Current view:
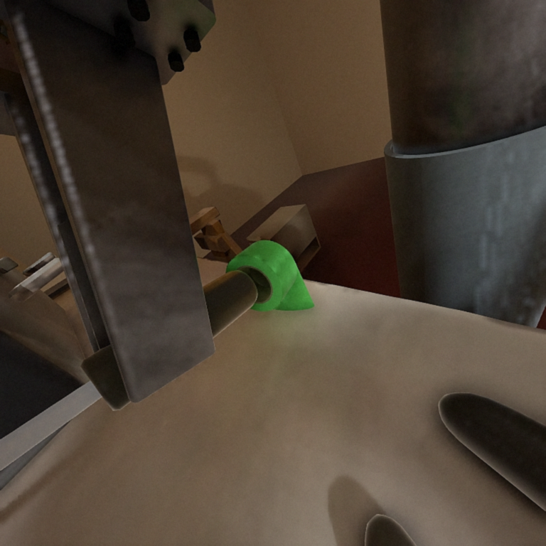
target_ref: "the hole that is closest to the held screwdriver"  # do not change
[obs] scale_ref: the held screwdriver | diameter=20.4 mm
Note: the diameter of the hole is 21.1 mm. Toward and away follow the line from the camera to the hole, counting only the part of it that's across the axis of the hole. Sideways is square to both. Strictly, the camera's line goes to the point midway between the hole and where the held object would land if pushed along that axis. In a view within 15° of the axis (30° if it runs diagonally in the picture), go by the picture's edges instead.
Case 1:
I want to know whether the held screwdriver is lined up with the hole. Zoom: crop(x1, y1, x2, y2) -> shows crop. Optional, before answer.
crop(180, 250, 280, 350)
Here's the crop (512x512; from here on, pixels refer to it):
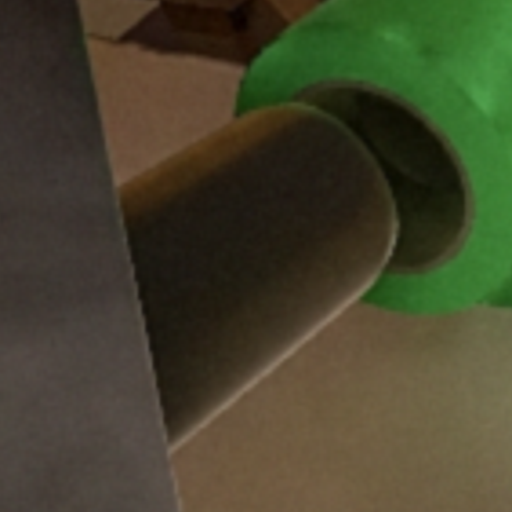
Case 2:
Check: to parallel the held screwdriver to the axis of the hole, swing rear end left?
No
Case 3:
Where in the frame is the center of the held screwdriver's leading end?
[334, 180]
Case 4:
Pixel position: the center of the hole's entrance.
[371, 180]
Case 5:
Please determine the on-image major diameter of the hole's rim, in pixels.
210 px
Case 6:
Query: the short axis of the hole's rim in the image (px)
148 px
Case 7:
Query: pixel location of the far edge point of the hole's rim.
[321, 229]
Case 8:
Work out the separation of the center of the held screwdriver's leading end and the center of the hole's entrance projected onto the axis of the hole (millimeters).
3 mm
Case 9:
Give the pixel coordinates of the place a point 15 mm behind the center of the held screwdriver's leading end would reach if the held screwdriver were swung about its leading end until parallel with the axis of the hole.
[245, 268]
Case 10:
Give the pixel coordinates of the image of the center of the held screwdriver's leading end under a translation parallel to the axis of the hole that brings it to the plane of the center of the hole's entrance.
[350, 163]
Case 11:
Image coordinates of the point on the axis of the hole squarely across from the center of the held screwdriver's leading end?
[355, 196]
